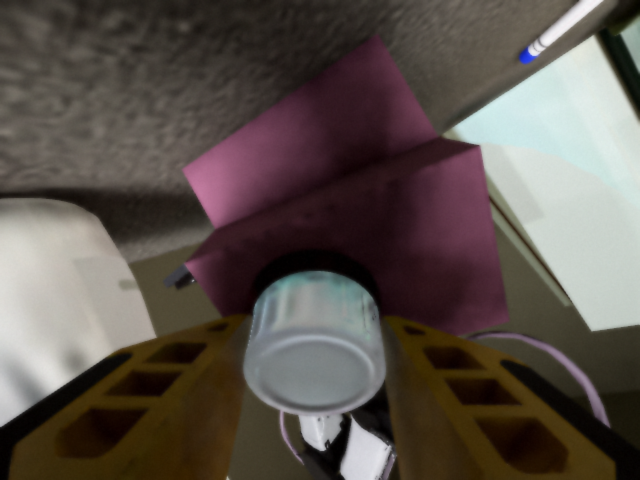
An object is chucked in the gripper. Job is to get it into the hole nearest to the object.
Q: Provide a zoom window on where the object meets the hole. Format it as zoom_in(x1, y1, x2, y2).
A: zoom_in(140, 190, 430, 480)
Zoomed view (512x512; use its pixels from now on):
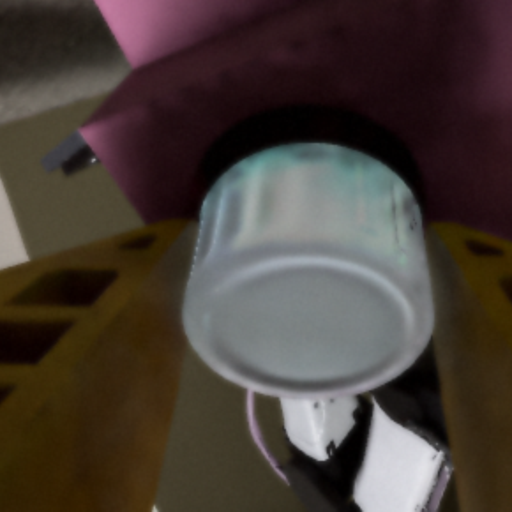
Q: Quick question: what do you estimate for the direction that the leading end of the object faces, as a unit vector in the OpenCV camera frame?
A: [0.01, -0.48, 0.88]
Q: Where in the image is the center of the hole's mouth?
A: (308, 209)
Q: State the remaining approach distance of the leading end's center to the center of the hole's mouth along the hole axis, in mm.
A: 3 mm
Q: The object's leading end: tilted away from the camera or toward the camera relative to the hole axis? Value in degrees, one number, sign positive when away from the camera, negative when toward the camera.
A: -4
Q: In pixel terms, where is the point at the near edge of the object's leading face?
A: (313, 141)
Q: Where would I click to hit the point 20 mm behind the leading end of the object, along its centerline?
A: (308, 316)
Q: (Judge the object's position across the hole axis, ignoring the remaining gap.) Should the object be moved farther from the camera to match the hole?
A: No
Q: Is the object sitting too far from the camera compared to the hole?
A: Yes
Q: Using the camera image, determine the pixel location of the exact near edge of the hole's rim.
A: (311, 104)
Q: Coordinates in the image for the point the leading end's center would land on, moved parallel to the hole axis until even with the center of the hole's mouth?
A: (311, 222)
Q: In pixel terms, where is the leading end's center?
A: (310, 231)
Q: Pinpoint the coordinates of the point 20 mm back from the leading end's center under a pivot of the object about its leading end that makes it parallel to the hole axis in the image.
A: (308, 311)
